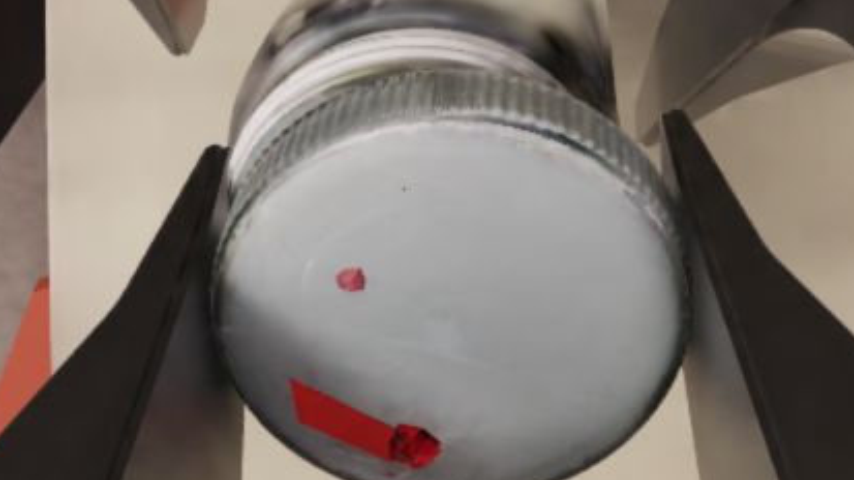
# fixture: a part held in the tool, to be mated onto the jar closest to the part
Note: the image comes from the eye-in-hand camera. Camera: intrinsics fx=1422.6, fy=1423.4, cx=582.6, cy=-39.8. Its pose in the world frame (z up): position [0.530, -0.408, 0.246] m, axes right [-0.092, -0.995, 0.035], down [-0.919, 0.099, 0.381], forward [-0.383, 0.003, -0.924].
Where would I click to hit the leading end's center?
(457, 267)
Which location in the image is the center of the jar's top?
(417, 238)
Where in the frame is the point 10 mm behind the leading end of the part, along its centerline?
(452, 323)
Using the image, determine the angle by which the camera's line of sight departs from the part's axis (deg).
37
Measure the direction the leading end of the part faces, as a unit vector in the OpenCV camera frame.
[-0.03, -0.41, 0.91]
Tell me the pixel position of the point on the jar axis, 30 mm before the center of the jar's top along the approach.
(395, 412)
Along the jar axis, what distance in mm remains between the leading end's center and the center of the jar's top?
4 mm
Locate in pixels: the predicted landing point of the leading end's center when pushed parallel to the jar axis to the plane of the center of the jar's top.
(459, 248)
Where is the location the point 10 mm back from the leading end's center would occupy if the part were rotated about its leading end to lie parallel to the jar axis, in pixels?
(453, 321)
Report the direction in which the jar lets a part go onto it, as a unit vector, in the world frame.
[0.00, 0.00, -1.00]
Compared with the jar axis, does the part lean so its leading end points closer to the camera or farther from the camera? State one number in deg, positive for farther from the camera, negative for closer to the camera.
-2
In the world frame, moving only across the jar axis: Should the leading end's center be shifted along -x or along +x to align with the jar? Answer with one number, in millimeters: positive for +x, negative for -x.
2
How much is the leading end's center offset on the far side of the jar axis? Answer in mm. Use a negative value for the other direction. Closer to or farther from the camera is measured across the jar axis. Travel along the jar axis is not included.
1
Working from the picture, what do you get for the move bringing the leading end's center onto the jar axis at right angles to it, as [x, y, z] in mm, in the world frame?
[1.9, 4.6, 0.0]
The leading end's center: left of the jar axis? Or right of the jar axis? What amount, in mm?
5 mm right
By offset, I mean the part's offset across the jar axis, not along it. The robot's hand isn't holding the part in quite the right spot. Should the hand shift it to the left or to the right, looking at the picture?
It should shift it to the left.
